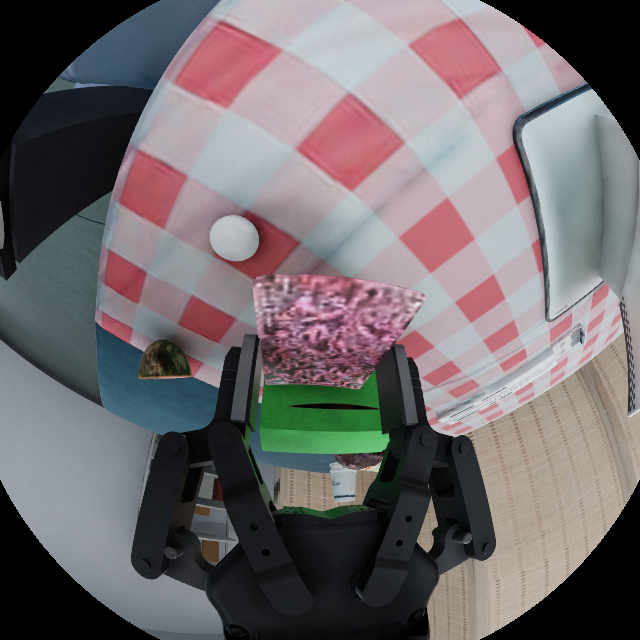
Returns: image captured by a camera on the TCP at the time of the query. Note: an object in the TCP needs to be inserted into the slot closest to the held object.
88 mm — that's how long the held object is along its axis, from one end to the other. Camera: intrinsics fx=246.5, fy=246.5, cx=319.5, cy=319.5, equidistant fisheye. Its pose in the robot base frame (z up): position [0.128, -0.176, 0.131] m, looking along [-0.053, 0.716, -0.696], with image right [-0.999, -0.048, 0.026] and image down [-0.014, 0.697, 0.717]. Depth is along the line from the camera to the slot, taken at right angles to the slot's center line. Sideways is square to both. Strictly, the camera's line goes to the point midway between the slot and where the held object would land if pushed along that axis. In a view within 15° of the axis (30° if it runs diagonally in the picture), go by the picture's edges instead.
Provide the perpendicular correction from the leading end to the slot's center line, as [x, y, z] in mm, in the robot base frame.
[-18.1, 2.3, 4.8]

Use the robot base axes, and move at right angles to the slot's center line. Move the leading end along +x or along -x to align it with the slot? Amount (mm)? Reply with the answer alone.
18.1 mm -x

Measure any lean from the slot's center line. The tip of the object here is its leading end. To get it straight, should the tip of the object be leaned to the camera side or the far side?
Lean it 8° to the camera side.

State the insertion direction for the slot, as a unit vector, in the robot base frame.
[0.13, 0.99, 0.00]

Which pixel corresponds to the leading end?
(312, 386)

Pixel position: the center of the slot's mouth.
(336, 406)

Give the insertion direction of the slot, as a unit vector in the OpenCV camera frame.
[-0.18, 0.69, 0.70]

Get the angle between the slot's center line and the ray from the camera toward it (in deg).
28

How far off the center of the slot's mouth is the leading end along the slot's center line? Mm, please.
17.4 mm

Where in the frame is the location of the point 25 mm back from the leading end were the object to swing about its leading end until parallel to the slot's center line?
(320, 363)
